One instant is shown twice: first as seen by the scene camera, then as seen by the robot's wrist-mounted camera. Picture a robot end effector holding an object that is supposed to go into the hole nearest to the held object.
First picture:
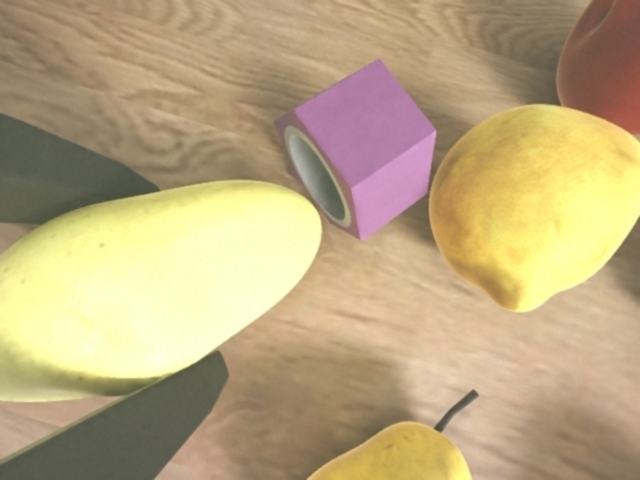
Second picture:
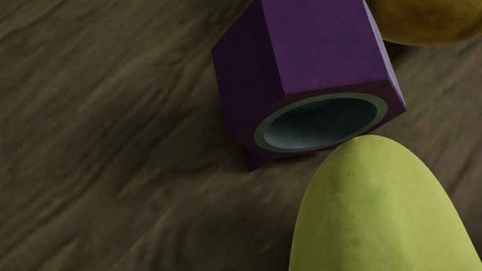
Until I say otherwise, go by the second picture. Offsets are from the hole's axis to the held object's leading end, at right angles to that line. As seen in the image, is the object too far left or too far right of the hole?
Too far right
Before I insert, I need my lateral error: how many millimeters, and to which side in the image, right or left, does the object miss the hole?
13 mm, right
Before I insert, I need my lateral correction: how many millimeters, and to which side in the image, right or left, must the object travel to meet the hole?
13 mm, left
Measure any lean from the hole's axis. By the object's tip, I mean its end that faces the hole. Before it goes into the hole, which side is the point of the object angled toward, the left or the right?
It's angled toward the right.
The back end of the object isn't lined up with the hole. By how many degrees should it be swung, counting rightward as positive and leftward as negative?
+12°
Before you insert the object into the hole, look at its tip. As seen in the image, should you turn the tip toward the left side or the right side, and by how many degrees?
The left side, 12 degrees
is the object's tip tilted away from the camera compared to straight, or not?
yes
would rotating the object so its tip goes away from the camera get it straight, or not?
no
